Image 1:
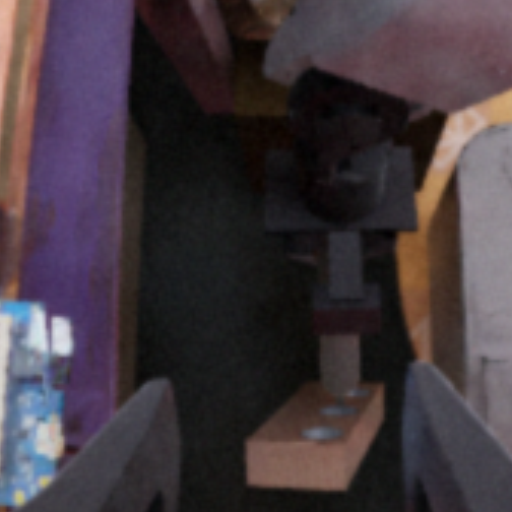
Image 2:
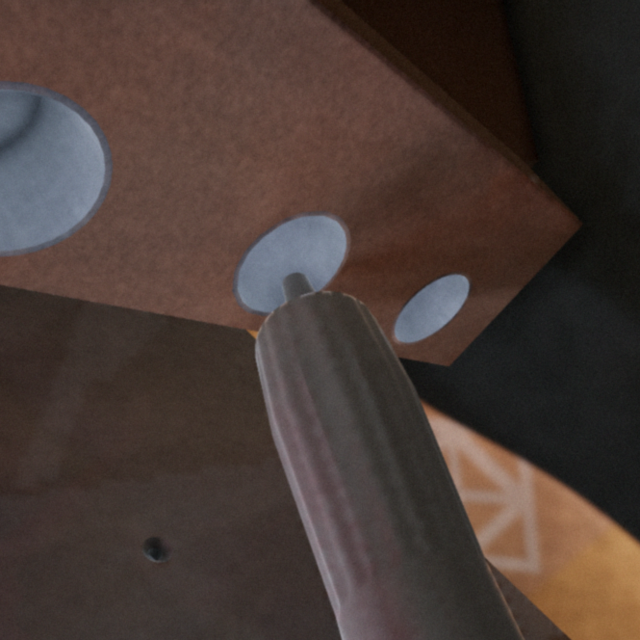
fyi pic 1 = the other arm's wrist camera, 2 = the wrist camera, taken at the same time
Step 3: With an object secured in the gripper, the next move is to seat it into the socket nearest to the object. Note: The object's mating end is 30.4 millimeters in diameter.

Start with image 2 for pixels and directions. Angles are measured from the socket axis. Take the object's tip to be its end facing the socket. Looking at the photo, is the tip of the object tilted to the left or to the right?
To the right.
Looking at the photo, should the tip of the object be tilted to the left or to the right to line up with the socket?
To the left.
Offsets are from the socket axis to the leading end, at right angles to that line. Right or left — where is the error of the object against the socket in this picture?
Left
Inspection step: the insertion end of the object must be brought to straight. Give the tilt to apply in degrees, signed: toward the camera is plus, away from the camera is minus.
16.3°
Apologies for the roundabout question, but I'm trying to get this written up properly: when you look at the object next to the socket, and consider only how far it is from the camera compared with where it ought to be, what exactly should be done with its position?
Move it farther from the camera
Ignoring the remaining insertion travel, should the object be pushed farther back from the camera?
Yes.
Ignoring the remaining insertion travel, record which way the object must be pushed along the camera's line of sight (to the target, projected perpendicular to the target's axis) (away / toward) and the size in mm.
Away, 0.9 mm
